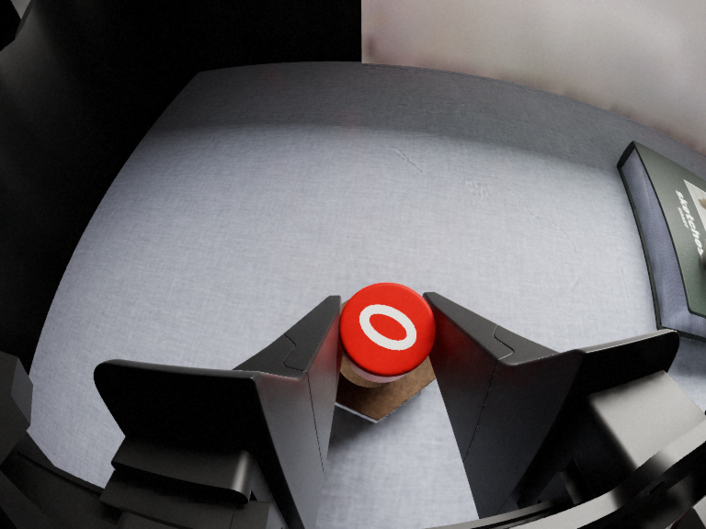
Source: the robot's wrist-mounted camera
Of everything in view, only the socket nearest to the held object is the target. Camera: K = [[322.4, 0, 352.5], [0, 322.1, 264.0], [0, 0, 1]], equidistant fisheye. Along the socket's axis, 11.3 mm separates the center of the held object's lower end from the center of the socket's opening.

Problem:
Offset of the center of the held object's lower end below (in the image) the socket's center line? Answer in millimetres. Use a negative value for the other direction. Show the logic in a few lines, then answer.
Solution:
Bottom at (381, 345), socket at (371, 351)
Gap along the axis ≈ 11.3 mm
Pushed straight in, it lands at (380, 352)
Its miss has a component of 1.3 px toward the bottom of the picture
Scale that way ≈ 2.37 px/mm
Offset = 1.3 / 2.37 = 0.5 mm
Final answer: 0.5

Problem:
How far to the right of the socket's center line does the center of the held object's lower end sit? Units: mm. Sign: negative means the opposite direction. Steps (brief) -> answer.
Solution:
Bottom at (381, 345), socket at (371, 351)
Gap along the axis ≈ 11.3 mm
Pushed straight in, it lands at (380, 352)
Its miss has a component of 9.1 px right
Scale that way ≈ 2.48 px/mm
Offset = 9.1 / 2.48 = 3.7 mm
Final answer: 3.7

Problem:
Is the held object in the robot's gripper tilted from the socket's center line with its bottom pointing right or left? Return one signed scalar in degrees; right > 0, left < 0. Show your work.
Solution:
Bottom at (381, 345)
20 mm back along its center line: (385, 333)
If it were straight, that would be at (385, 327)
The difference has a component of 0.0 px right
At about 3.19 px/mm, that's 0.0 / 3.19 = 0.0 mm
Its back end leans asin(0.0 / 20) = 0° that way
Final answer: 0

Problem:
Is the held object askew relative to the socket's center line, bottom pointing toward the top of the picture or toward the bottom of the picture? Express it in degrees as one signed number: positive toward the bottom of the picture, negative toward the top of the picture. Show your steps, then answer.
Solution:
Bottom at (381, 345)
20 mm back along its center line: (385, 333)
If it were straight, that would be at (385, 327)
The difference has a component of 6.2 px toward the bottom of the picture
At about 3.02 px/mm, that's 6.2 / 3.02 = 2.1 mm
Its back end leans asin(2.1 / 20) = 6° that way, so its bottom points toward the top of the picture
Final answer: -6

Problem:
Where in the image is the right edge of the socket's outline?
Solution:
(407, 350)

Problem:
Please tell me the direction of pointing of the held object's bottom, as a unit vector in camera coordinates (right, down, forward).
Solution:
[0.03, 0.41, 0.91]

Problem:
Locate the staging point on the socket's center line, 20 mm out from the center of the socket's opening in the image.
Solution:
(372, 336)

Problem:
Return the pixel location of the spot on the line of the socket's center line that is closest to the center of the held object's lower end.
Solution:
(371, 343)
